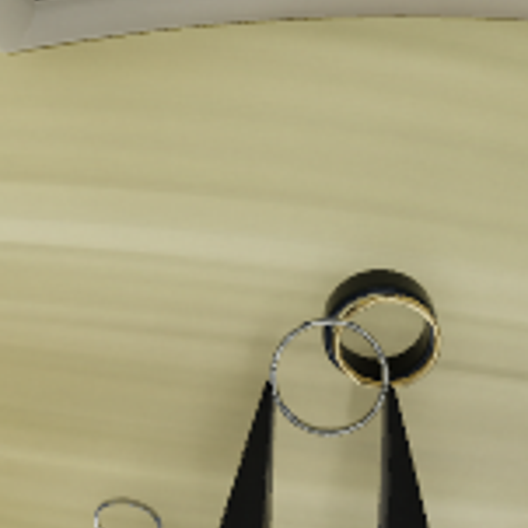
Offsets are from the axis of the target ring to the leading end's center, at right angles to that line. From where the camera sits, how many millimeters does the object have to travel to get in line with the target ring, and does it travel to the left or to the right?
11.3 mm, to the right
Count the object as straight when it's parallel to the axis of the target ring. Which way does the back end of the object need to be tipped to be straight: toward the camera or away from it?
The back end needs to be tipped away from the camera.
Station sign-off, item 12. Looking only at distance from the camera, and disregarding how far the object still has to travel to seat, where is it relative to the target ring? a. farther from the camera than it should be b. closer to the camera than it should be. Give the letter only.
b
